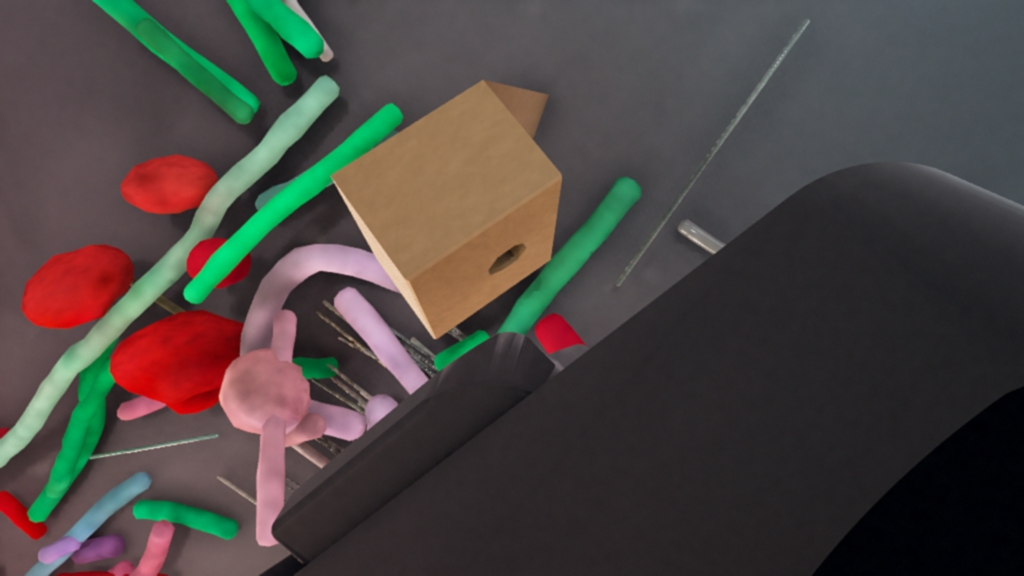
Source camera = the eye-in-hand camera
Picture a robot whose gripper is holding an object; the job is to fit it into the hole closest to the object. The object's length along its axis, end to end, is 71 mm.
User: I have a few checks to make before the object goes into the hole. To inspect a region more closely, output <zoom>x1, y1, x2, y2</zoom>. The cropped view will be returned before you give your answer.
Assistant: <zoom>430, 210, 620, 400</zoom>
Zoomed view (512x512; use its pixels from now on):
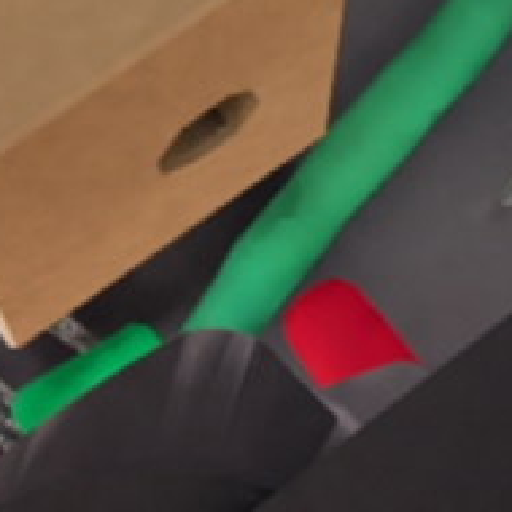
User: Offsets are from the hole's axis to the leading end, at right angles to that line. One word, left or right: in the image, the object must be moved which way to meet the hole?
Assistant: right
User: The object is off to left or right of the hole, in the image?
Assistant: Left
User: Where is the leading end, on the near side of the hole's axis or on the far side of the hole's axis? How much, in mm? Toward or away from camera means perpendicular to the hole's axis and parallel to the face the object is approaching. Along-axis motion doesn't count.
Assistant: 4.5 mm to the near side
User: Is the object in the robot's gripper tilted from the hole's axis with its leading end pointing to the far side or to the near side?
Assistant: Far side
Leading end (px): (305, 294)
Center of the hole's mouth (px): (209, 132)
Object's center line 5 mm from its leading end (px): (348, 353)
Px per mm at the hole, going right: 14.1
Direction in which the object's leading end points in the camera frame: [-0.54, -0.77, 0.34]
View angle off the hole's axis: 74°
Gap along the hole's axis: 14.4 mm
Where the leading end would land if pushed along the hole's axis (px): (180, 131)
